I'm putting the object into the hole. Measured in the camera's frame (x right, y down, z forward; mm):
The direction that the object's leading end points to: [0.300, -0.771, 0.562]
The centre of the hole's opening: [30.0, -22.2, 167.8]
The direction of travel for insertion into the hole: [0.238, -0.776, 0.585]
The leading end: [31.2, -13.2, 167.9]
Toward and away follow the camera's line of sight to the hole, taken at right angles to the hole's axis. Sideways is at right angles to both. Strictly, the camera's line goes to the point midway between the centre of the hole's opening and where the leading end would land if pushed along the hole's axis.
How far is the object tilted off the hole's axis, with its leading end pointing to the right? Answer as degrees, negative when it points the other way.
+3.7
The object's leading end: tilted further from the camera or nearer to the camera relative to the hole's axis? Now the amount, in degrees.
nearer, 0.8 deg
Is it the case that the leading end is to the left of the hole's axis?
no
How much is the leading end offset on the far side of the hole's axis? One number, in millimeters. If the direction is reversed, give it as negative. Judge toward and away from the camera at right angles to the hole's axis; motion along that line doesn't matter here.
+5.6
